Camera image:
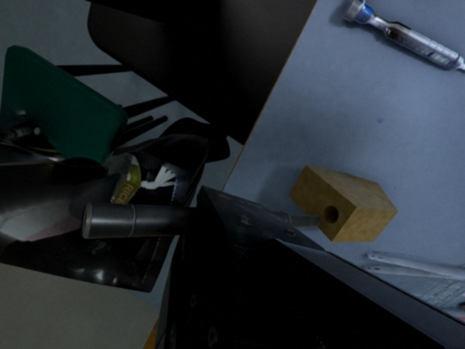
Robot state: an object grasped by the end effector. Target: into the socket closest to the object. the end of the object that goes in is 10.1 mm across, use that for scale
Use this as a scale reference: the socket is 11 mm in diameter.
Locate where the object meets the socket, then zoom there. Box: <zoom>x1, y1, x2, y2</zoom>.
<zoom>270, 180, 370, 280</zoom>
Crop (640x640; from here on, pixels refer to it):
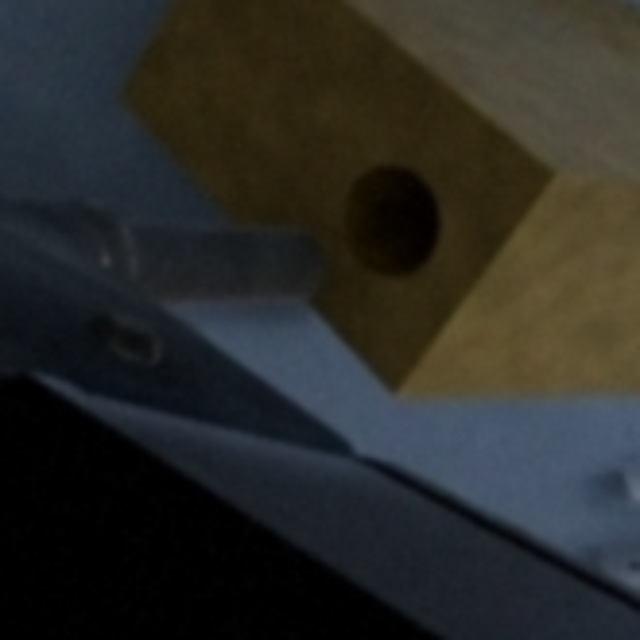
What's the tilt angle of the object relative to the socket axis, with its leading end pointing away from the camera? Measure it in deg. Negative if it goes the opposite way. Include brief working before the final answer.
If it were straight, the object would be seen about 40° from end-on
It's seen about 32° from end-on
Its rear end leans 40 - 32 = 8° towards the camera, so its leading end points away from the camera
=> +8
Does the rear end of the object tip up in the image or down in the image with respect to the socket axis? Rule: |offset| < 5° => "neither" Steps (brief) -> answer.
Leading end at (300, 264)
20 mm back along its center line: (168, 263)
If it were straight, that would be at (142, 256)
The difference has a component of 5.1 px down in the image
At about 11.92 px/mm, that's 5.1 / 11.92 = 0.4 mm
Its rear end leans asin(0.4 / 20) = 1° that way, so its leading end points up in the image
=> neither
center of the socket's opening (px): (390, 221)
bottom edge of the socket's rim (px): (390, 278)
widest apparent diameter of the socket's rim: 113 px
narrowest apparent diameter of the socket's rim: 96 px
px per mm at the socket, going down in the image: 10.3
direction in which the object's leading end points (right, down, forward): [0.78, 0.12, 0.62]
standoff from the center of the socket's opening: 13.8 mm
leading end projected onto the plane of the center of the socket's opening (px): (396, 269)
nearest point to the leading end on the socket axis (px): (294, 214)
